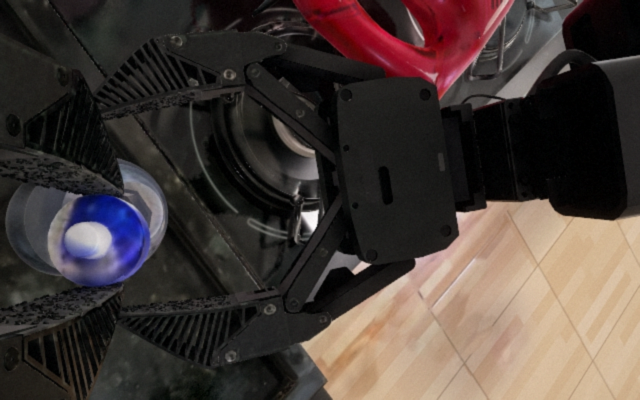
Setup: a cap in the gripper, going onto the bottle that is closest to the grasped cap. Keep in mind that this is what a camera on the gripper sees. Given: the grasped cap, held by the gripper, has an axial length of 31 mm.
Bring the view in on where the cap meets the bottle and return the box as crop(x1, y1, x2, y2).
crop(0, 160, 180, 340)
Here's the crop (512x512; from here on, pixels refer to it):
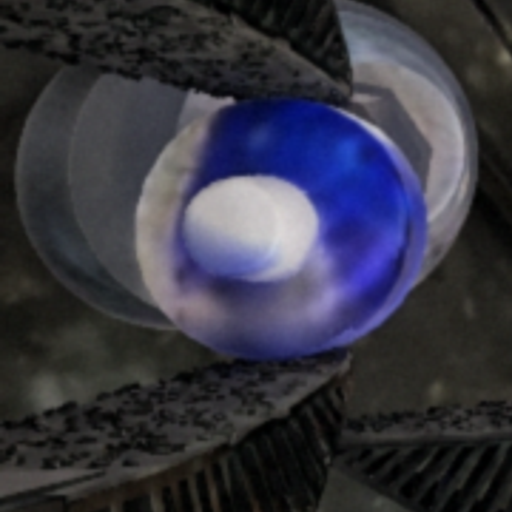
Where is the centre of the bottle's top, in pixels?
(337, 169)
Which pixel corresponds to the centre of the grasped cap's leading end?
(301, 228)
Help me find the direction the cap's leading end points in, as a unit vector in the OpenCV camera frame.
[-0.12, 0.07, 0.99]
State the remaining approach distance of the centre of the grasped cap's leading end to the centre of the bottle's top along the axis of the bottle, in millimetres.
Unclear when looking along the axis: probably 4 to 27 mm. A side view would help.
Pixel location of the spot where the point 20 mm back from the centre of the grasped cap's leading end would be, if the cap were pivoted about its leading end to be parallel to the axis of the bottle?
(341, 229)
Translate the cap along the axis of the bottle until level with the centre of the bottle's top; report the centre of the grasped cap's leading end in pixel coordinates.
(287, 228)
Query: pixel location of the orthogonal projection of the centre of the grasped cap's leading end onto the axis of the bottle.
(353, 168)
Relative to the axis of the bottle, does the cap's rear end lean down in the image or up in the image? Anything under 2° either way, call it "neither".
neither
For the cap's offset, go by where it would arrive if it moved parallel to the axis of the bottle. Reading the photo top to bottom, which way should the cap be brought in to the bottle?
Toward the top
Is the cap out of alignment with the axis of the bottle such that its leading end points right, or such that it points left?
Right
